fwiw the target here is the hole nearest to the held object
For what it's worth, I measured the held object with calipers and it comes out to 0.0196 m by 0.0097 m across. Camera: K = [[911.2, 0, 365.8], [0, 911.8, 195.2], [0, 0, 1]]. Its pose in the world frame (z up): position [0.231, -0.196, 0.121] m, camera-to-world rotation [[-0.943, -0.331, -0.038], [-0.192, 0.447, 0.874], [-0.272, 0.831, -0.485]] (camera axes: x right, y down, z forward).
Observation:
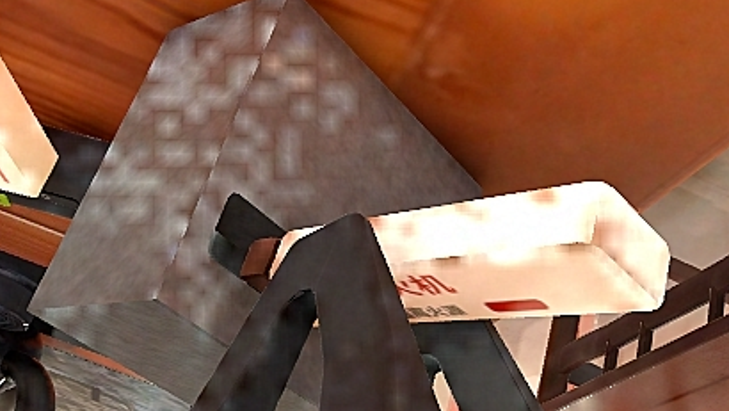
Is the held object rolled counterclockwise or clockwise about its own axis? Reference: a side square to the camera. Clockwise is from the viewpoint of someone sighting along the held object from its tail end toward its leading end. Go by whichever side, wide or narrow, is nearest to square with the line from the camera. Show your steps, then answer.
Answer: Across its leading end, its midline runs from (269,306) to (285,260)
Square to the camera, that would run from (280,309) to (275,257)
So it's rolled about 32° clockwise
=> clockwise
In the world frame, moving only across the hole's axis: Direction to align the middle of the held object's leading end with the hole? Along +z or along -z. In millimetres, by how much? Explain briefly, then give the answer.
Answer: Move toward the bottom of the picture ≈ -5.7 mm, along [-0.43, 0.36, 0.83]
Move to the far side ≈ -0.2 mm, along [-0.63, 0.54, -0.56]
z: -5.7 × 0.83 + -0.2 × -0.56 = -4.6 mm
=> -z, 4.6 mm
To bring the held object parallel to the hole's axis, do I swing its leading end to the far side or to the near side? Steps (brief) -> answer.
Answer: If it were straight, the held object would be seen about 44° from end-on
It's seen about 39° from end-on
Its tail end leans 44 - 39 = 5° to the near side, so its leading end points to the far side
=> near side
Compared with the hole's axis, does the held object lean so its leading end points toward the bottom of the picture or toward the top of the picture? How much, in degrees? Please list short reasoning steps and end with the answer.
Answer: Leading end at (277,283)
50 mm back along its center line: (496,260)
If it were straight, that would be at (512,262)
The difference has a component of 3.7 px toward the top of the picture
At about 6.84 px/mm, that's 3.7 / 6.84 = 0.5 mm
Its tail end leans asin(0.5 / 50) = 1° that way, so its leading end points toward the bottom of the picture
=> down, 1 deg
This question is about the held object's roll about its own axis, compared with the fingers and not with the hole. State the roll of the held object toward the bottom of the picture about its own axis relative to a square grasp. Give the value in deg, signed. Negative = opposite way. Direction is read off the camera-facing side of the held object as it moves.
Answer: 1
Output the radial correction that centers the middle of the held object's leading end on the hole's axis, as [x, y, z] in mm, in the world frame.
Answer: [2.6, -2.2, -4.7]
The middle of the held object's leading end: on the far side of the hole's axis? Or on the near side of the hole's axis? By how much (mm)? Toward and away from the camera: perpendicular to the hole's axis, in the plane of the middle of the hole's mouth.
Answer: far side, 0.2 mm
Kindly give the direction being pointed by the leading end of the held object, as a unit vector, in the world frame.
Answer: [0.59, 0.80, -0.04]
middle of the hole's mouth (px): (262,253)
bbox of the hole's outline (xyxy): [204, 188, 313, 316]
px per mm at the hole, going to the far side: 3.9
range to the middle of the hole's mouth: 17.1 cm
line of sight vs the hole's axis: 43 deg
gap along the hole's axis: 3.0 mm
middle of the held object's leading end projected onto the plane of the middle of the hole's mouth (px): (266,284)
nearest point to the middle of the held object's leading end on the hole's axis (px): (273,252)
